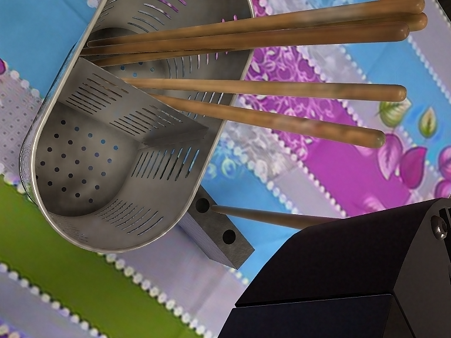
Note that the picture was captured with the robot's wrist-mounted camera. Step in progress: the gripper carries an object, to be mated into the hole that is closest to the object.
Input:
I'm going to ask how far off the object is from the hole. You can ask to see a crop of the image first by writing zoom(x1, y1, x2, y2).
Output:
zoom(170, 150, 270, 250)
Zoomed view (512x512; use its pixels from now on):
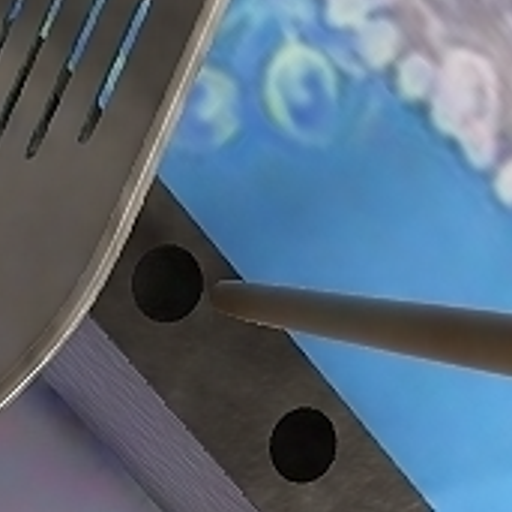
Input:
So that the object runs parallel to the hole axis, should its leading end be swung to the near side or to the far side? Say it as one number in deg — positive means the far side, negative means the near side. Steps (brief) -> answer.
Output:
If it were straight, the object would be seen about 26° from end-on
It's seen about 17° from end-on
Its rear end leans 26 - 17 = 9° to the near side, so its leading end points to the far side
Answer: -9
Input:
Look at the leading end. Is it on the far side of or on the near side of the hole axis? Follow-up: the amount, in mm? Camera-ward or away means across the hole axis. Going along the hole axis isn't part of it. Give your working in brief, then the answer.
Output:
Leading end at (219, 296), hole at (167, 283)
Gap along the axis ≈ 2.5 mm
Pushed straight in, it lands at (212, 294)
Its miss has a component of 45.8 px to the far side
Scale that way ≈ 6.68 px/mm
Offset = 45.8 / 6.68 = 6.9 mm
Answer: Far side, 6.9 mm
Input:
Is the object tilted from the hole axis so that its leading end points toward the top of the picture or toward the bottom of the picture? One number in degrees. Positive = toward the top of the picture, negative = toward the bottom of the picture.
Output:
0
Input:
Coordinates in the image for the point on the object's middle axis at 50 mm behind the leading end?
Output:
(343, 314)
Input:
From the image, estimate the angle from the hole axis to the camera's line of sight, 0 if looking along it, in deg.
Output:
24°
